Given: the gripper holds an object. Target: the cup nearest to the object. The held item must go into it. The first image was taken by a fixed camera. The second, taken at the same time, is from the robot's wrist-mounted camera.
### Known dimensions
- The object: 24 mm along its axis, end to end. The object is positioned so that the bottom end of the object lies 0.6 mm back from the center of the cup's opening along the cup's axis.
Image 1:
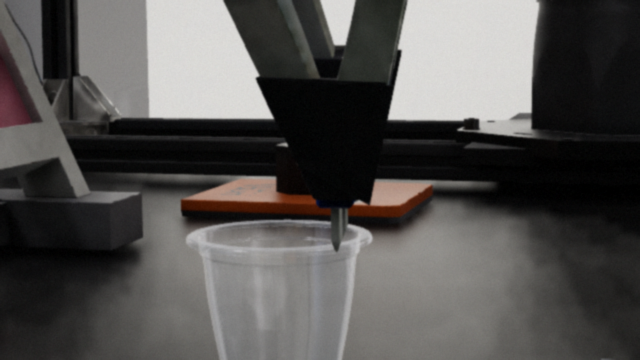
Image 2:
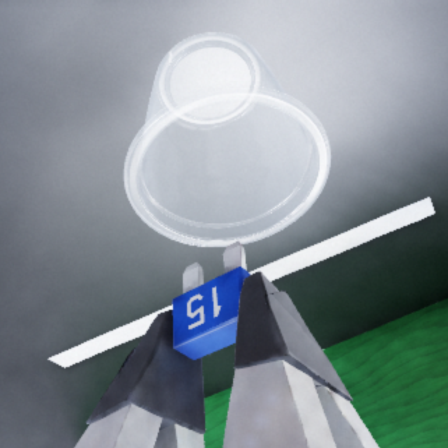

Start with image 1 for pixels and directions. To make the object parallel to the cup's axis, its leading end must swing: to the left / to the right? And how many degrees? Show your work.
Leading end at (339, 243)
10 mm back along its center line: (339, 199)
If it were straight, that would be at (339, 198)
The difference has a component of 0.4 px to the left
At about 4.58 px/mm, that's 0.4 / 4.58 = 0.1 mm
Its tail end leans asin(0.1 / 10) = 1° that way, so its leading end points to the right
Answer: Left, 1°

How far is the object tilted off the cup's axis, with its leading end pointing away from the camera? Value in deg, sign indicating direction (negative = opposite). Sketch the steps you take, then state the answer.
Leading end at (339, 243)
10 mm back along its center line: (339, 199)
If it were straight, that would be at (339, 198)
The difference has a component of 0.5 px nearer to the camera
At about 0.64 px/mm, that's 0.5 / 0.64 = 0.8 mm
Its tail end leans asin(0.8 / 10) = 5° that way, so its leading end points further from the camera
Answer: 5

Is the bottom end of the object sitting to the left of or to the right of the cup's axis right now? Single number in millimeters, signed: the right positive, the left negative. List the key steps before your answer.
Leading end at (339, 243), cup at (279, 233)
Gap along the axis ≈ 0.6 mm
Pushed straight in, it lands at (339, 246)
Its miss has a component of 60.3 px to the right
Scale that way ≈ 4.4 px/mm
Offset = 60.3 / 4.4 = 13.7 mm
Answer: 13.7

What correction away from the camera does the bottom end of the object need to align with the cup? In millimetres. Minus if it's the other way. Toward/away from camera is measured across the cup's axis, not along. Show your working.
Image 1: leading end at (339, 243), cup at (279, 233)
Image 2: leading end at (212, 254), cup at (228, 179)
Let g be the gap along the axis, d the offset away from image 1's camera, and s the offset to the right in image 1
s ≈ 13.7 mm
In image 1 it looks -2.4 mm out along the axis: 0.99 g + 0.16 d = -2.4
In image 2 it looks -7.0 mm across the axis (right is positive): 0.81 d + 0.58 s = -7.0
Solving: g = 0.6 mm, d = -18.5 mm
Answer: 18.5
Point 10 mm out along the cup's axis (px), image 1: (278, 191)
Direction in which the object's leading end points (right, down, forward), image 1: [0.02, 0.98, 0.19]
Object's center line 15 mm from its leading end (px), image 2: (215, 306)
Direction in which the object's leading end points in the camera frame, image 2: [-0.03, -0.80, 0.60]
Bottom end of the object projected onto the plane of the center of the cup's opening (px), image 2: (211, 252)

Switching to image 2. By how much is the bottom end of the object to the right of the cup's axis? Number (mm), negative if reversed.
-6.3
